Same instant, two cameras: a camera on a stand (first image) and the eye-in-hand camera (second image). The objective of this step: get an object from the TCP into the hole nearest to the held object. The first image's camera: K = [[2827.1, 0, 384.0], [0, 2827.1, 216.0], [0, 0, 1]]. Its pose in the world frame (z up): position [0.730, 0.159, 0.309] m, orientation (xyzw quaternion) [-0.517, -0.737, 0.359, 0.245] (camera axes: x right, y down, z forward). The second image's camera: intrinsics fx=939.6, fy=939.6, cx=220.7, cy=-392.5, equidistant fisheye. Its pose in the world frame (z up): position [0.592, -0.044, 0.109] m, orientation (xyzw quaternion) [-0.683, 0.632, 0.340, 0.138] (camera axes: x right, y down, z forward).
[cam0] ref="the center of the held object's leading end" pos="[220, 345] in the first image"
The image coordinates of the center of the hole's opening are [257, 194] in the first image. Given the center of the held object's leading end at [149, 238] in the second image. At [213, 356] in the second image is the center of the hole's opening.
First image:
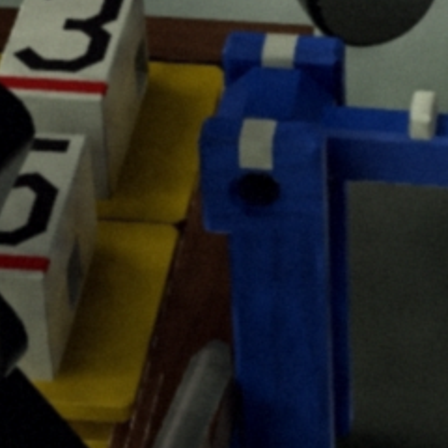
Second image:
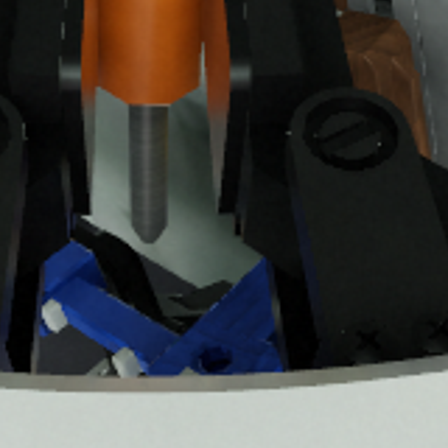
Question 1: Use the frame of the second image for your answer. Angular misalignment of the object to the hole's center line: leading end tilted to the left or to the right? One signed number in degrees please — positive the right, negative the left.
-13.2
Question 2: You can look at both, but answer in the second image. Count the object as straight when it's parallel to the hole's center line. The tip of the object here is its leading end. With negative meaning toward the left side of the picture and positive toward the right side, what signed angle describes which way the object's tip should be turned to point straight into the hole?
+13.2°
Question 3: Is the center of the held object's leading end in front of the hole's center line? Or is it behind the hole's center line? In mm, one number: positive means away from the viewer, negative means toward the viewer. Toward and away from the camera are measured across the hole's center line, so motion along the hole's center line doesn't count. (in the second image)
-0.9
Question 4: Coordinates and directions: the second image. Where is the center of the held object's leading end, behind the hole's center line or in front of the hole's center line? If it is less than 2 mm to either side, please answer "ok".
ok
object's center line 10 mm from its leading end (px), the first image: [197, 399]
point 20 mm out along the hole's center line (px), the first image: [236, 277]
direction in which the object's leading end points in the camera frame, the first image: [0.29, -0.72, 0.63]
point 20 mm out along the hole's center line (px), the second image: [190, 296]
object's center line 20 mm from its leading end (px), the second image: [148, 154]
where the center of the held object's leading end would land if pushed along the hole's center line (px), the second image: [199, 364]
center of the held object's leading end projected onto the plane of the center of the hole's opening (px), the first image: [262, 178]
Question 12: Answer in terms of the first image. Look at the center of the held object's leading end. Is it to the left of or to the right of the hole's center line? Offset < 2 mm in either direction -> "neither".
neither
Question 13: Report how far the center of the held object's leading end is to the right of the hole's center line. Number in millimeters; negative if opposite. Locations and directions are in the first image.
0.1
